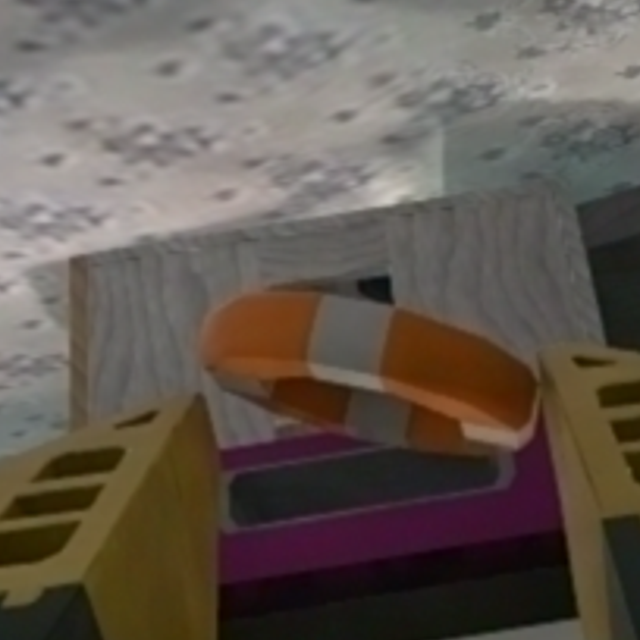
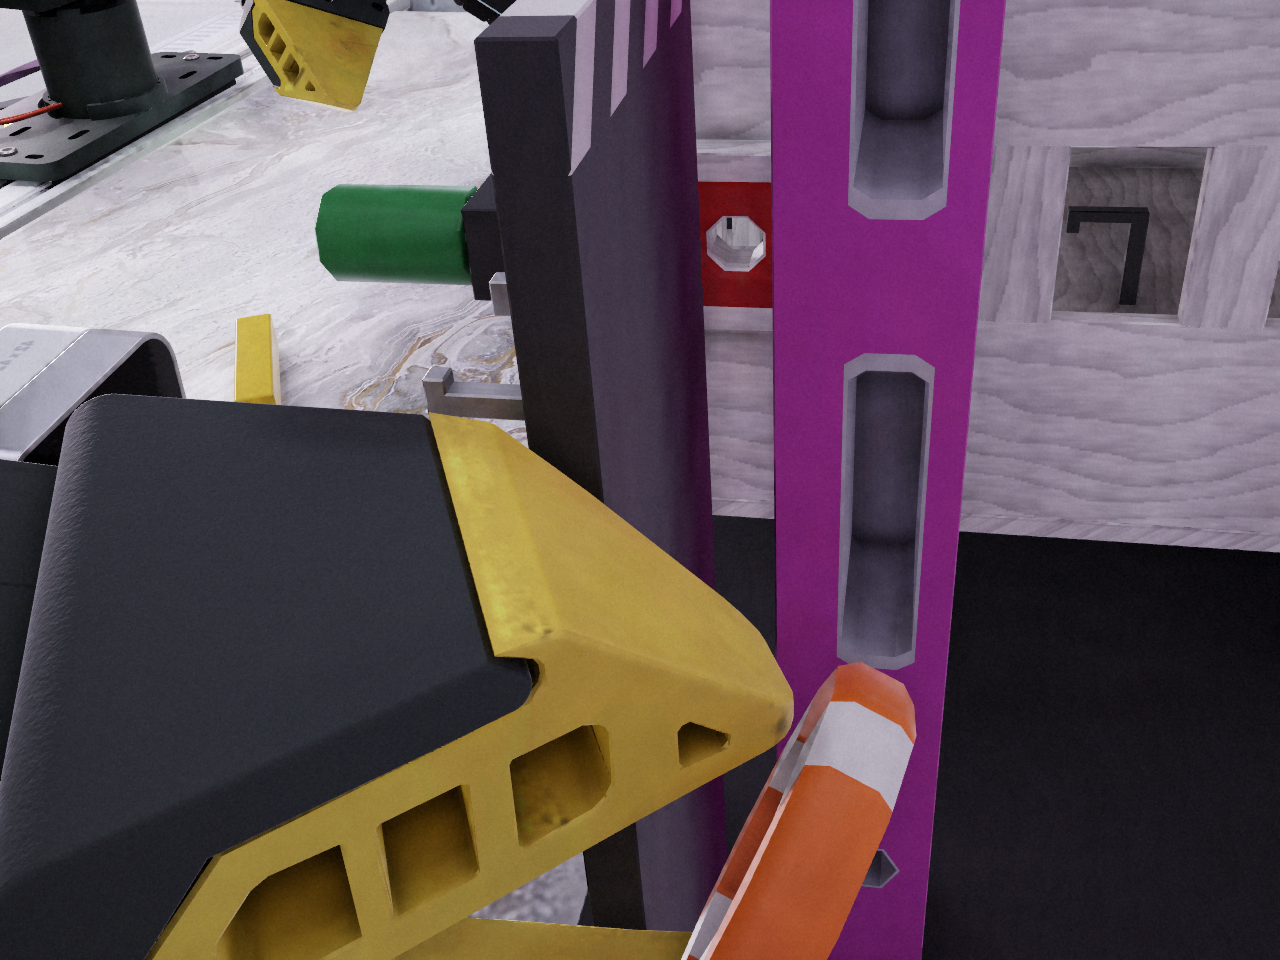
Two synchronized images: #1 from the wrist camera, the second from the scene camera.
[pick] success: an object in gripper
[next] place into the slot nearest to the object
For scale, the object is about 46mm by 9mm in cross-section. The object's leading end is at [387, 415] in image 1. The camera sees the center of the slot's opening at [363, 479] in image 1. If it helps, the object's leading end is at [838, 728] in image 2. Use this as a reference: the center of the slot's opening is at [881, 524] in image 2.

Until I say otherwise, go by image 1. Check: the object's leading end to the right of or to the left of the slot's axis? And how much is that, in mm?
7 mm right
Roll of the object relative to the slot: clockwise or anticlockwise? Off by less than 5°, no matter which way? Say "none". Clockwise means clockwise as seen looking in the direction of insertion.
Clockwise
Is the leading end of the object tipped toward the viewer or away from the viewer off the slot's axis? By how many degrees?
10.8° away
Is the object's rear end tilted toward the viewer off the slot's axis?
Yes
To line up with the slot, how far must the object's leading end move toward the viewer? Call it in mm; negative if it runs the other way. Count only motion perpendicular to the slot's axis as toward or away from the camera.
-5
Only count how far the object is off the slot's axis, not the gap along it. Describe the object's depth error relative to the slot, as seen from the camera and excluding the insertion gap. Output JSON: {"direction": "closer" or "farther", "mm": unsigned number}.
{"direction": "closer", "mm": 5}
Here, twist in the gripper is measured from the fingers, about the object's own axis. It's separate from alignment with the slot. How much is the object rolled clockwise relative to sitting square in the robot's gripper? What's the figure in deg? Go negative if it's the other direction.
18.9
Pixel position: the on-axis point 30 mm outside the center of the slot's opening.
[339, 407]
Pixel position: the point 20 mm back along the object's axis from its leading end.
[372, 383]
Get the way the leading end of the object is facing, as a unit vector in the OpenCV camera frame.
[0.05, 0.36, 0.93]
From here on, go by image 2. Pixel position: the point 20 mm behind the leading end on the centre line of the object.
[790, 854]
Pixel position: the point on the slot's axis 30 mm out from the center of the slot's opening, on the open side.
[871, 674]
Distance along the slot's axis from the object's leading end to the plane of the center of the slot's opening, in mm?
32 mm
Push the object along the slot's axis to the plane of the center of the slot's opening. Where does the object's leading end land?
[853, 565]
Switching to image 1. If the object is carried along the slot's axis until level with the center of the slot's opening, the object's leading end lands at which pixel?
[407, 492]
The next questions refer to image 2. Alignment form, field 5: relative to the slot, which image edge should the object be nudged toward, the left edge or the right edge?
Right edge
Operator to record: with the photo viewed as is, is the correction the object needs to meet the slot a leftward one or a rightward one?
Rightward
